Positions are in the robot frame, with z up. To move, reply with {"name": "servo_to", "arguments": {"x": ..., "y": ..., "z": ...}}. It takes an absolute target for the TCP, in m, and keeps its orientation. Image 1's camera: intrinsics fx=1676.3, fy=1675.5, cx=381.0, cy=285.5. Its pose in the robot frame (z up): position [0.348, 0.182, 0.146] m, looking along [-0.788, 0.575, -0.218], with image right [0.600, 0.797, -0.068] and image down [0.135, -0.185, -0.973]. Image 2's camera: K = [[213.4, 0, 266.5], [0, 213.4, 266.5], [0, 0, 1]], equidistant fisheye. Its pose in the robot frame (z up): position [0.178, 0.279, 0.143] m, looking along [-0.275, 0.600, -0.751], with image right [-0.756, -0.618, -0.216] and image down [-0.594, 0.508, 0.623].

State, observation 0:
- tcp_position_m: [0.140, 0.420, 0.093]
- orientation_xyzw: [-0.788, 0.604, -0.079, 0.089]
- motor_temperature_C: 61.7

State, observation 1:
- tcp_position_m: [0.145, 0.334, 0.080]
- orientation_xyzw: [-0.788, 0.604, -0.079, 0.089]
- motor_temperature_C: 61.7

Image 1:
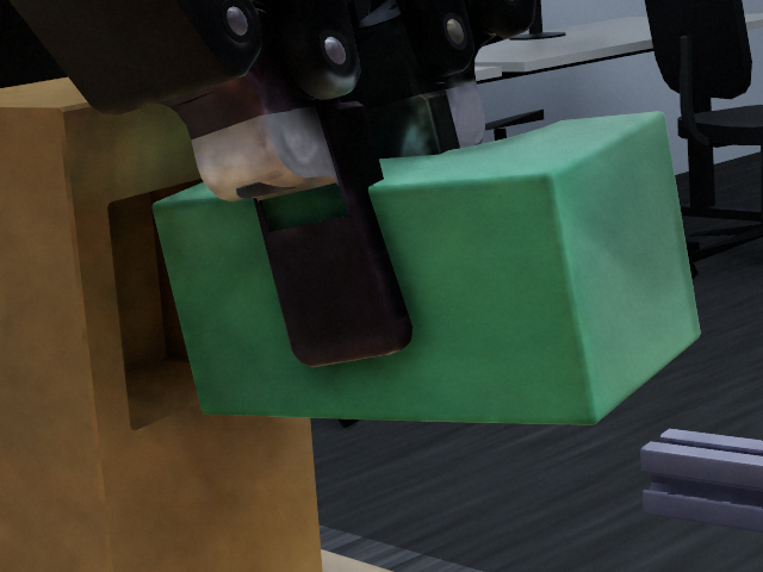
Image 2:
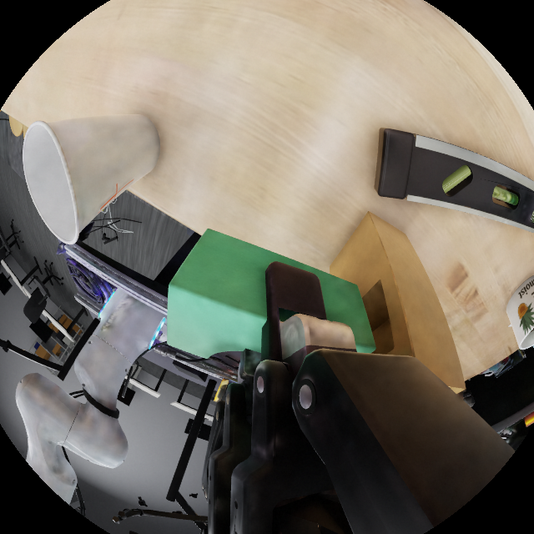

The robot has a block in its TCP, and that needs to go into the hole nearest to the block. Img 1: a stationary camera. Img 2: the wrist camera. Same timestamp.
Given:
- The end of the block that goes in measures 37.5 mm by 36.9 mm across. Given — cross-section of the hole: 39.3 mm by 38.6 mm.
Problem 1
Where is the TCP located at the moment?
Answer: [0.145, 0.334, 0.080]

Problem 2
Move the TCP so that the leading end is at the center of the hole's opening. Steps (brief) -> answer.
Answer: Now at [0.145, 0.334, 0.080]
Move by [-0.005, -0.007, -0.002]
x: 0.145 - 0.005 = 0.140
y: 0.334 - 0.007 = 0.327
z: 0.080 - 0.002 = 0.078
Final answer: {"name": "servo_to", "arguments": {"x": 0.140, "y": 0.327, "z": 0.078}}

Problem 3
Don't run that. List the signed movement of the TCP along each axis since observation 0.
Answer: [0.005, -0.086, -0.013]
